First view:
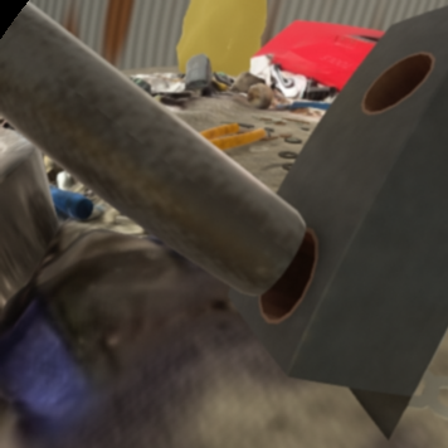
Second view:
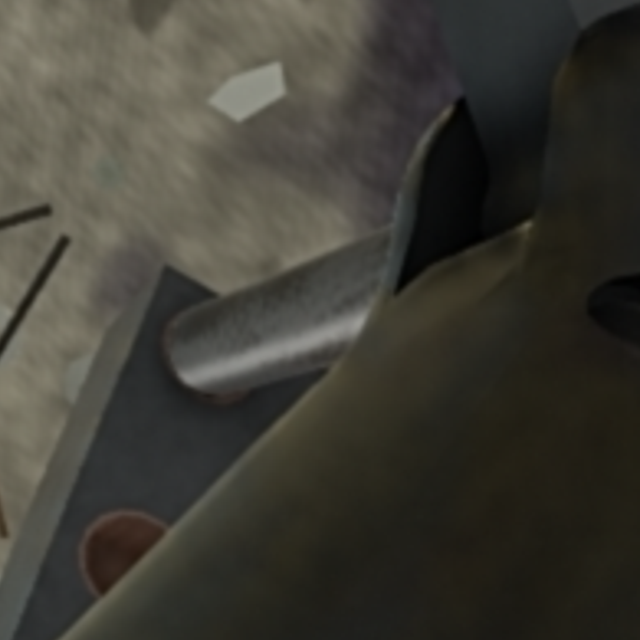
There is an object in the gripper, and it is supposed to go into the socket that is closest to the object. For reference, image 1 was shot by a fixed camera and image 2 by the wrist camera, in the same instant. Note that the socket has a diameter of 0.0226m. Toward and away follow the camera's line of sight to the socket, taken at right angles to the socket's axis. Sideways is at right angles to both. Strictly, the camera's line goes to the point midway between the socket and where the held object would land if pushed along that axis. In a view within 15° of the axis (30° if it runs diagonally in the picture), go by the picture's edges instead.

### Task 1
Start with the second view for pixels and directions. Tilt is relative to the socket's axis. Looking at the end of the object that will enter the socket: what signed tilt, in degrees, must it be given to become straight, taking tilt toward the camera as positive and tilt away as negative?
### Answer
5°
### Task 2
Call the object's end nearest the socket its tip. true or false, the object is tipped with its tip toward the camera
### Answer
false
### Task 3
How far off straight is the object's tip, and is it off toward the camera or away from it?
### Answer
5°, away from the camera
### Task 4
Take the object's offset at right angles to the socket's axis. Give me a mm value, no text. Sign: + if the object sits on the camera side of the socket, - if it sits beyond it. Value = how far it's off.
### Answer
3.6
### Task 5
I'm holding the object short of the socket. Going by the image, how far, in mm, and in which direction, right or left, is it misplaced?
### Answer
1.2 mm, left
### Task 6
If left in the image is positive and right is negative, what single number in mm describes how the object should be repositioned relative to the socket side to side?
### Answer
-1.2 mm
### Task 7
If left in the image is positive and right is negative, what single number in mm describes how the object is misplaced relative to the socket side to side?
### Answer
+1.2 mm
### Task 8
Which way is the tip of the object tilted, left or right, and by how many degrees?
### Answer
Left, 11 degrees
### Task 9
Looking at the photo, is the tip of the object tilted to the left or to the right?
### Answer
To the left.
